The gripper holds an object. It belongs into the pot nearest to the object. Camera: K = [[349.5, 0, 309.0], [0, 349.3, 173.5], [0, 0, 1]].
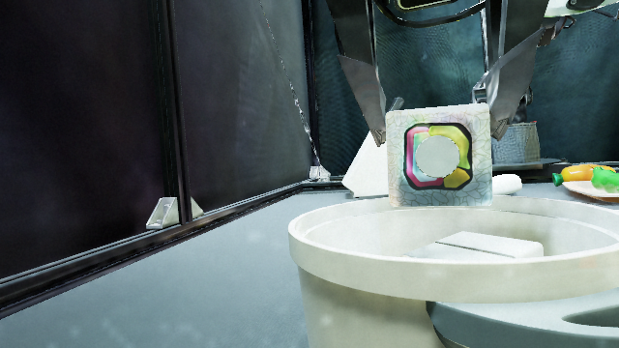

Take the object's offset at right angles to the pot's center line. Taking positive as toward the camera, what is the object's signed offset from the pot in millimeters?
-7 mm

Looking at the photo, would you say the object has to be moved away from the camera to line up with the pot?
No

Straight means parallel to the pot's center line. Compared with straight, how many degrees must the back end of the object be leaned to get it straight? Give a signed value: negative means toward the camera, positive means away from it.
-4.6°

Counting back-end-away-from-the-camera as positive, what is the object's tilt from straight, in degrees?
4.6 degrees
